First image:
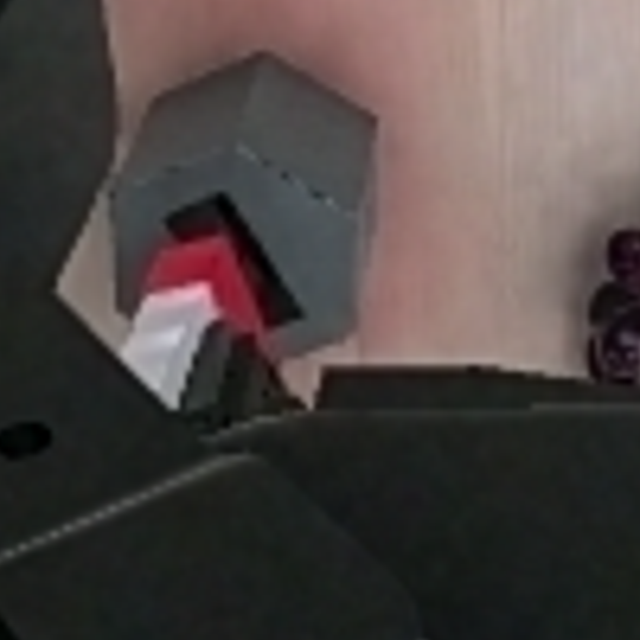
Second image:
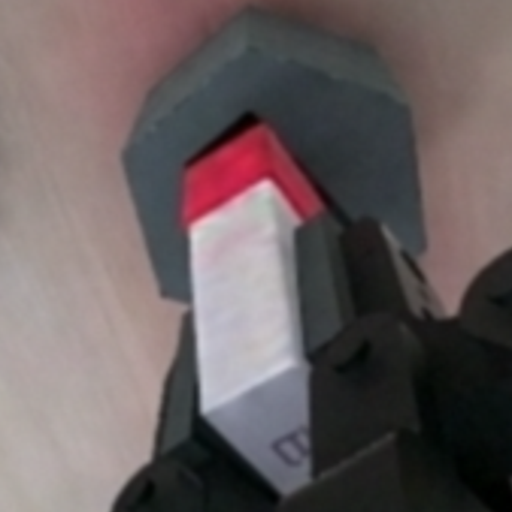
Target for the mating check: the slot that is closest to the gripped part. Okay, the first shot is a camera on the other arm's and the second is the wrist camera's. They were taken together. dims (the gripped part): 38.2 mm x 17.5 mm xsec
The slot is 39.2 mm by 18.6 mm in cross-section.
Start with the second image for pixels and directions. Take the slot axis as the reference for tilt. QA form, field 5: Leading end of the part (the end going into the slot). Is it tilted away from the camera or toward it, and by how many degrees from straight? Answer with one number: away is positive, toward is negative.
-3.5°
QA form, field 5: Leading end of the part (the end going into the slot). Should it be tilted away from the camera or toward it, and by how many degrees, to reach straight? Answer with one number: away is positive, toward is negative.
3.5°
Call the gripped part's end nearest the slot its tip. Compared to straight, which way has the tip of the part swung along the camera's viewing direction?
Toward the camera
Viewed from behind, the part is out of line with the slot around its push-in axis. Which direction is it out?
Clockwise
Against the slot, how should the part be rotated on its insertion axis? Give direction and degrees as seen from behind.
Anticlockwise 8.1°
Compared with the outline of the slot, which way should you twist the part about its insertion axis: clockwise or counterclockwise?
Twist it counterclockwise.
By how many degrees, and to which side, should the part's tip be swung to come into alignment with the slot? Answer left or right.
2.4 degrees, right
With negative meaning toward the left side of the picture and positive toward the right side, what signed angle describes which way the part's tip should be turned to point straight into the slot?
+2.4°
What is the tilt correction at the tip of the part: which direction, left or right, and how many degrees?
Right, 2.4°
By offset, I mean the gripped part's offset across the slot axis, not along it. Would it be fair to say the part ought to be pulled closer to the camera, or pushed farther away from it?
pushed
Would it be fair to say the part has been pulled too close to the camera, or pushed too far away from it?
pulled
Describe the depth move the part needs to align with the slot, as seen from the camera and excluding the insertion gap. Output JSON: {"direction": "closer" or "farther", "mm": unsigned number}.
{"direction": "farther", "mm": 3.0}
